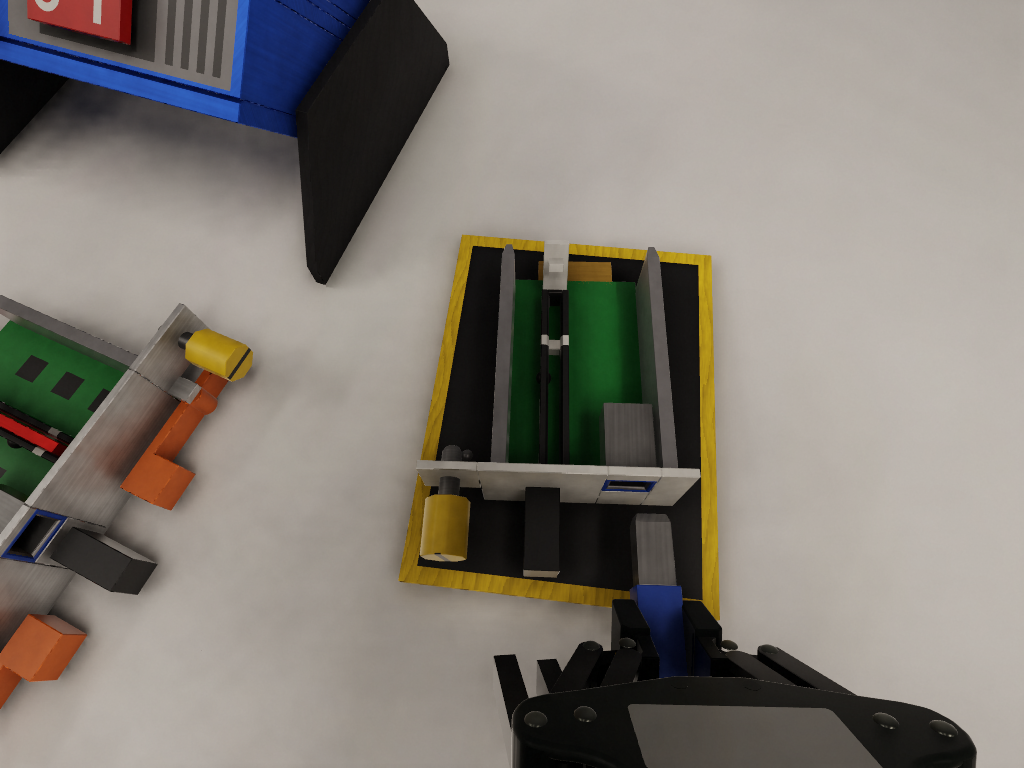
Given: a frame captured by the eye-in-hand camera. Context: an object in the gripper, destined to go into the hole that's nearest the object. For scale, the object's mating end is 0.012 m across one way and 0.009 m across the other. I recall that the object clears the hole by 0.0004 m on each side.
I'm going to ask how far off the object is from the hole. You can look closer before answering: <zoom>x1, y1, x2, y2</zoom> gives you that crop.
<zoom>510, 470, 760, 720</zoom>
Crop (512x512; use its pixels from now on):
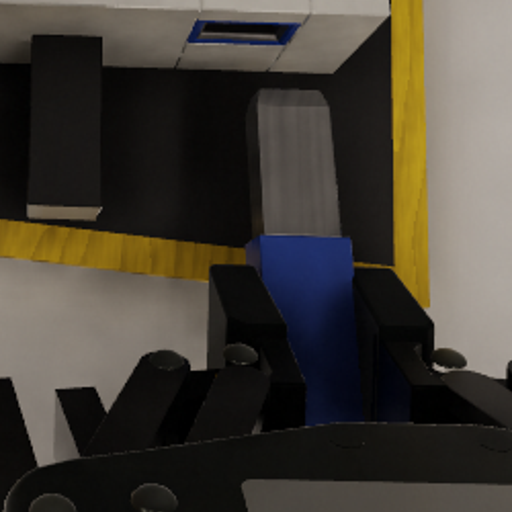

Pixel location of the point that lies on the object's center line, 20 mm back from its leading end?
(294, 220)

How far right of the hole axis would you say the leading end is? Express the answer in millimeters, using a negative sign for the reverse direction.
6.3

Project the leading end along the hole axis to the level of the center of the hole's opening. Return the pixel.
(281, 41)

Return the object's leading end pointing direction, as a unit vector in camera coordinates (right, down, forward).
[0.03, -0.90, 0.44]

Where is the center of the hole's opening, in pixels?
(242, 33)

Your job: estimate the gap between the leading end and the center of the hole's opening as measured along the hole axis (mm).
8.9

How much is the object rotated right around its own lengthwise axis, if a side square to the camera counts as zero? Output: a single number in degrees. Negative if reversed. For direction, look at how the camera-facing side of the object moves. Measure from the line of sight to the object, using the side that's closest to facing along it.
13.3

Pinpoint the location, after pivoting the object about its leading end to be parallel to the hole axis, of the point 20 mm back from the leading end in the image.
(293, 220)

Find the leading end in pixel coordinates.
(285, 94)

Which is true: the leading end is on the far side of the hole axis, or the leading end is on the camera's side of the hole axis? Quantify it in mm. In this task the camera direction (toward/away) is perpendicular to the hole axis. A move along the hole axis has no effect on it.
5.1 mm to the far side

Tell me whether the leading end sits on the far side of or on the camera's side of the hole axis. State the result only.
far side
